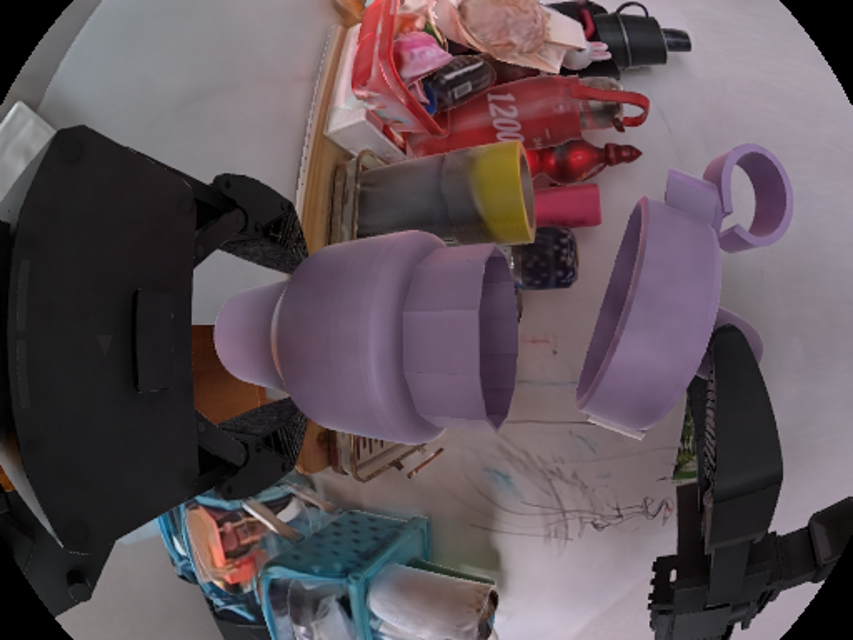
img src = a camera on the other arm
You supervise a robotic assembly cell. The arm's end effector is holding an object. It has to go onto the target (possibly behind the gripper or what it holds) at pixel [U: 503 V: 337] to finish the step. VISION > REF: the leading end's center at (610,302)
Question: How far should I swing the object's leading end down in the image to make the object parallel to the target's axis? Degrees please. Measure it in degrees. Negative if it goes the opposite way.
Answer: 20
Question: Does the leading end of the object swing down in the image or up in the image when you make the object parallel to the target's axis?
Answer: down
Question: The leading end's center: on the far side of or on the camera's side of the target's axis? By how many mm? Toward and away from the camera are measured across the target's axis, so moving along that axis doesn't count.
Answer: Can't tell exactly from this view: probably between 11.0 mm to the camera's side and 3.0 mm to the far side. I'd look again from closer, or from another side.
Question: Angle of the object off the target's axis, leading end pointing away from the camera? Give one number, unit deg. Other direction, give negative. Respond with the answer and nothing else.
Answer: 0
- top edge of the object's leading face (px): (635,201)
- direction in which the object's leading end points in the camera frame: [-0.86, -0.32, 0.40]
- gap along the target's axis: 41.8 mm
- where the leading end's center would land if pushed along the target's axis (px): (501,305)
